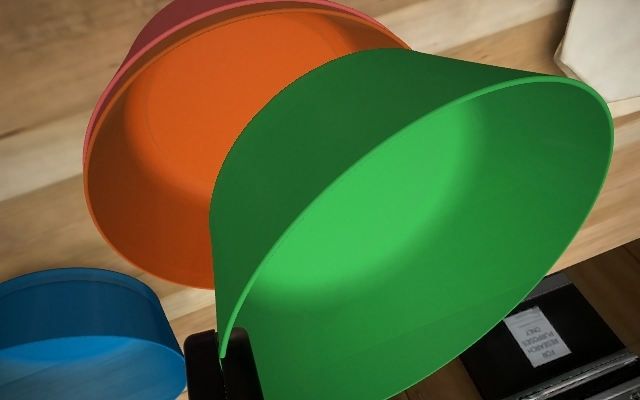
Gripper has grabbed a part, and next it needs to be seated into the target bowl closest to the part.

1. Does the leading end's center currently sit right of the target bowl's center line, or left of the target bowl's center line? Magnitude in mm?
right, 20.0 mm
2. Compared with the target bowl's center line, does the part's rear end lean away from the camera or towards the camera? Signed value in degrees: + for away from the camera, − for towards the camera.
-1
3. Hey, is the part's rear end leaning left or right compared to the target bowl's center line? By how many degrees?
right, 10°
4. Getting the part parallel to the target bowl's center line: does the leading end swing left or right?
right
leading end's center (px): (347, 186)
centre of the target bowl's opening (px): (281, 184)
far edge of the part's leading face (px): (374, 256)
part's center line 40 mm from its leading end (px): (419, 268)
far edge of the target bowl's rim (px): (326, 264)
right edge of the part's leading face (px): (460, 114)
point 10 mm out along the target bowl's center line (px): (289, 204)
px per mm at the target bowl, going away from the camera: 2.0
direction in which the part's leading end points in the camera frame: [-0.47, -0.60, 0.65]
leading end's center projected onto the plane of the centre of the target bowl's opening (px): (338, 170)
